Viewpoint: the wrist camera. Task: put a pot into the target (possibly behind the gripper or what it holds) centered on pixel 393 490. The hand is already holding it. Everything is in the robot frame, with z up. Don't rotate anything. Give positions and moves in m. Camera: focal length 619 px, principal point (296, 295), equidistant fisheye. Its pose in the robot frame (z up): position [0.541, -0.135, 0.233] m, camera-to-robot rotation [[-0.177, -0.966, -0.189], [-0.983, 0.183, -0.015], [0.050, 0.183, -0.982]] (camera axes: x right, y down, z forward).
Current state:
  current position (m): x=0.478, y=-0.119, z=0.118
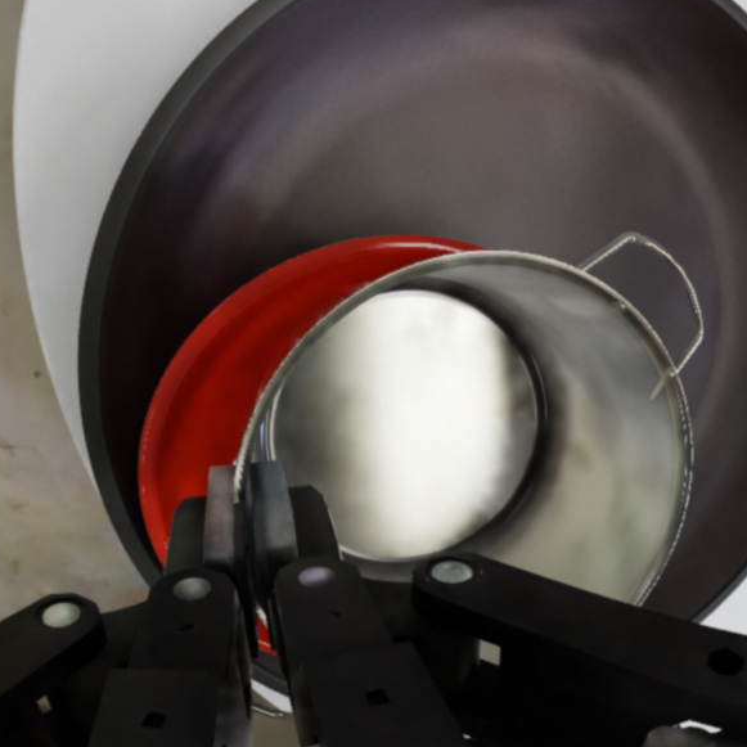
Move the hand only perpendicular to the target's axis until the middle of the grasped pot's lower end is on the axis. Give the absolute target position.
x=0.453, y=-0.113, z=0.118
